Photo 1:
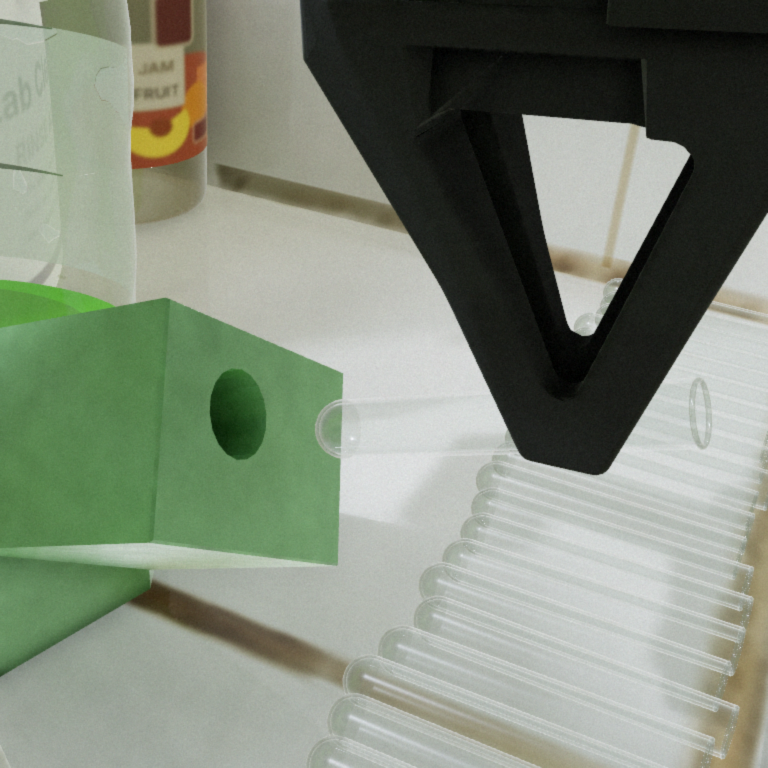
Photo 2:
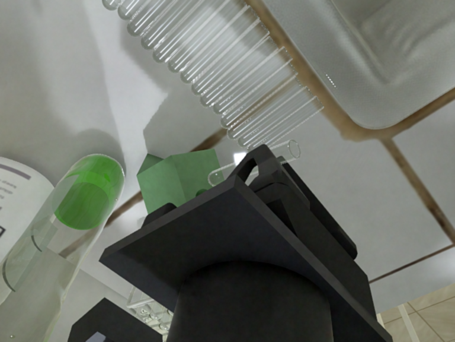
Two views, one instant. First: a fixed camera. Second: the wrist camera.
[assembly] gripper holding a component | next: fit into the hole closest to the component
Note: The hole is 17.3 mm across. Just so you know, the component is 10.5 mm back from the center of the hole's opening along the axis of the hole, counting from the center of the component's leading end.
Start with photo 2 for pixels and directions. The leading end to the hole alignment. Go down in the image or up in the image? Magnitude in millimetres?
Down, 11.7 mm

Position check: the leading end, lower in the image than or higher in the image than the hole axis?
Higher

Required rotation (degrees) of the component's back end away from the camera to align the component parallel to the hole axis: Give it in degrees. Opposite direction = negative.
-2.6
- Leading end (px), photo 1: [320, 430]
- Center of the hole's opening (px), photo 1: [239, 414]
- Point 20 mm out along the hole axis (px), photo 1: [329, 404]
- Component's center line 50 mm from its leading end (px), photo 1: [567, 419]
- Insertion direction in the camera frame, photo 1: [-0.87, 0.10, 0.48]
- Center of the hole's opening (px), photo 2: [205, 200]
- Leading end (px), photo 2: [210, 180]
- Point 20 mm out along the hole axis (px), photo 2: [222, 194]
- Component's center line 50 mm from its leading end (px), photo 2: [264, 160]
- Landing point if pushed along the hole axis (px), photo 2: [201, 184]
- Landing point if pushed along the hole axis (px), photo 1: [275, 434]

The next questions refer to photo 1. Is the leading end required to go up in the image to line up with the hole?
Yes

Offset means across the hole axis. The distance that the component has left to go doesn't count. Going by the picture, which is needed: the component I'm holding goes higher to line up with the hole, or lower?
higher

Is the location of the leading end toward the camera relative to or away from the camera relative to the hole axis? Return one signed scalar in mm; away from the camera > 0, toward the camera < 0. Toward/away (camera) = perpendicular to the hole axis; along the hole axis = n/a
11.1
